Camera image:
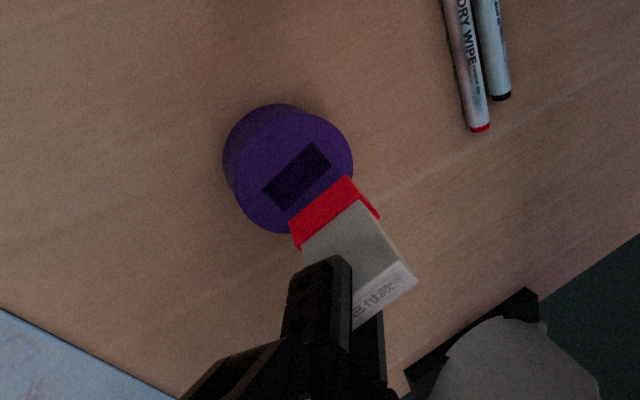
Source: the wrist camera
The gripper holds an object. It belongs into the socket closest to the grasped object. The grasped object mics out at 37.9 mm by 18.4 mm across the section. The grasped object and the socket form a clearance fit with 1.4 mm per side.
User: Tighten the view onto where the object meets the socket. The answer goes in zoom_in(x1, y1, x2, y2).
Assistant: zoom_in(200, 110, 450, 360)
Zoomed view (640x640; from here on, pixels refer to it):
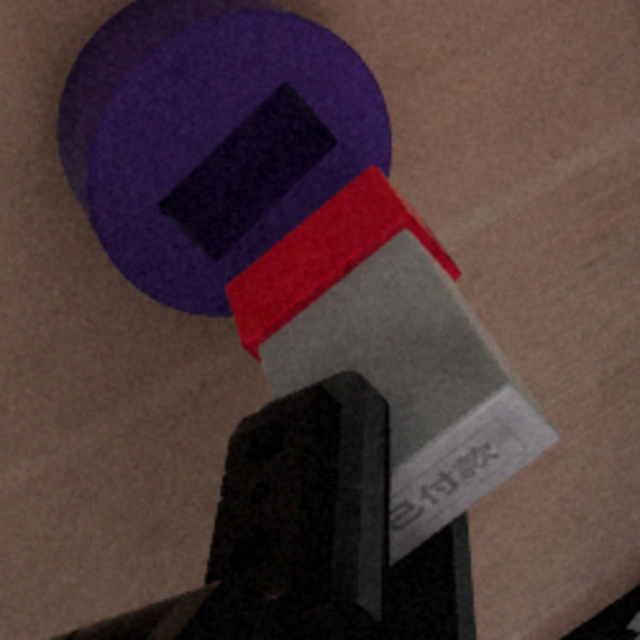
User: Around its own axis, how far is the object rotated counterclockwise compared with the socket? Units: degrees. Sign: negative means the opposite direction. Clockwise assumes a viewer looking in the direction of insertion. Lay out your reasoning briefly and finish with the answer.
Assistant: Across its leading end, its midline runs from [252, 313] to [400, 192]
Matched to the socket, that would run from [251, 312] to [400, 193]
So it's rolled about 1° counterclockwise
Answer: +1
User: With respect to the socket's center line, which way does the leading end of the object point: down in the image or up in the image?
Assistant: up
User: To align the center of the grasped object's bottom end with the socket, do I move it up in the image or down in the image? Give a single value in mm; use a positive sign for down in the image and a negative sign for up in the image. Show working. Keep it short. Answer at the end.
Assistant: Leading end at [325, 253], socket at [249, 173]
Gap along the axis ≈ 39.9 mm
Pushed straight in, it lands at [255, 186]
Its miss has a component of 13.7 px down in the image
Scale that way ≈ 4.06 px/mm
Offset = 13.7 / 4.06 = 3.4 mm
Answer: -3.4
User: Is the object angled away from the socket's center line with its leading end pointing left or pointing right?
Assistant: right
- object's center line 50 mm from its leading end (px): [403, 413]
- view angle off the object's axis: 33°
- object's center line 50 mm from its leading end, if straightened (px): [457, 381]
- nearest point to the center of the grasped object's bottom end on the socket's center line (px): [319, 239]
